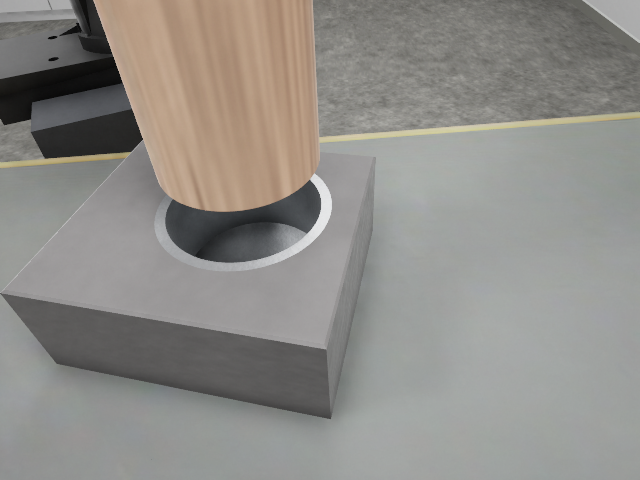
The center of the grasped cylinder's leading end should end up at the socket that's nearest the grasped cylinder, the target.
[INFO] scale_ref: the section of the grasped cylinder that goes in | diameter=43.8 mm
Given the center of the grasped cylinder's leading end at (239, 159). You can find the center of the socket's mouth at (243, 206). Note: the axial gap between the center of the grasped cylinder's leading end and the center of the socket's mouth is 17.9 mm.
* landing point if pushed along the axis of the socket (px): (249, 210)
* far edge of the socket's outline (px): (235, 164)
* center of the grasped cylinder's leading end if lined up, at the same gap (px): (233, 156)
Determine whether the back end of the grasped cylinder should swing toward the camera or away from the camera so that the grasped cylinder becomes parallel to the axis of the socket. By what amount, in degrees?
away, 1°
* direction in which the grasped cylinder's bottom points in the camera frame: [0.04, 0.71, 0.70]
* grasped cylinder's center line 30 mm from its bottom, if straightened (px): (217, 47)
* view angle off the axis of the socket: 52°
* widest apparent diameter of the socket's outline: 157 px
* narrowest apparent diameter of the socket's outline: 97 px
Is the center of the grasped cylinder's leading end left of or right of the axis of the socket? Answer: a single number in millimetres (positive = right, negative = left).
1.4
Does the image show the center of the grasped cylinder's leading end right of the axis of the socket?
yes
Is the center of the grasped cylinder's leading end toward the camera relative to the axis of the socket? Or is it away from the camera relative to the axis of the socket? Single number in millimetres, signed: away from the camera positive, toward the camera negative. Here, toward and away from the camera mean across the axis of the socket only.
-2.2
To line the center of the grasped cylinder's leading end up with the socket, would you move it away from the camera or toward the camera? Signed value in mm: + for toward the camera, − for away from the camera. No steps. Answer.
-2.2
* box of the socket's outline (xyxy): [165, 163, 321, 262]
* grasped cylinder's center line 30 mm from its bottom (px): (217, 48)
